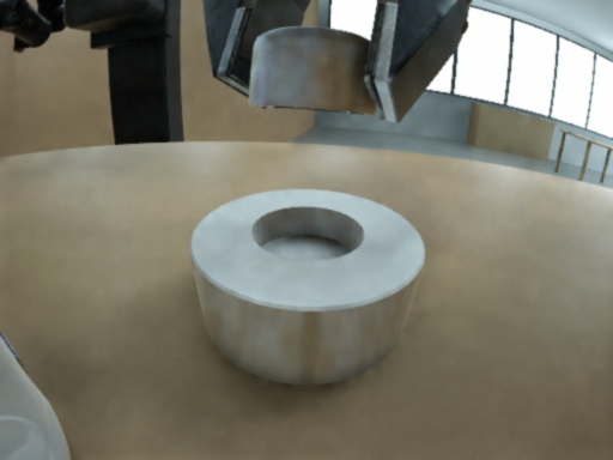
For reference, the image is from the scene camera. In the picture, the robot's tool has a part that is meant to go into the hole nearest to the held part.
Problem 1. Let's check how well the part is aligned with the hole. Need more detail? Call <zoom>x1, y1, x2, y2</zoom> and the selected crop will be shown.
<zoom>140, 0, 490, 350</zoom>
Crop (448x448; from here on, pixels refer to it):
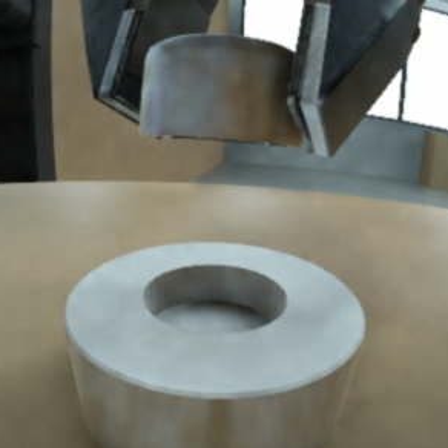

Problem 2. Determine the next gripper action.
Tilt the part's upper end 2.5 degrees left and 6.2 degrees towards the camera, pivoting on its lower end. Shift the part 0.8 mm away from the camera. Then push it straight in.
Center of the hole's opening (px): (215, 293)
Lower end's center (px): (220, 140)
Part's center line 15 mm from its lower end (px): (226, 67)
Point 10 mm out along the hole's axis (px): (216, 253)
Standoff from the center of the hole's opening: 34.9 mm
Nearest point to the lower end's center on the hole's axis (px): (220, 139)
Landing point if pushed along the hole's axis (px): (214, 295)
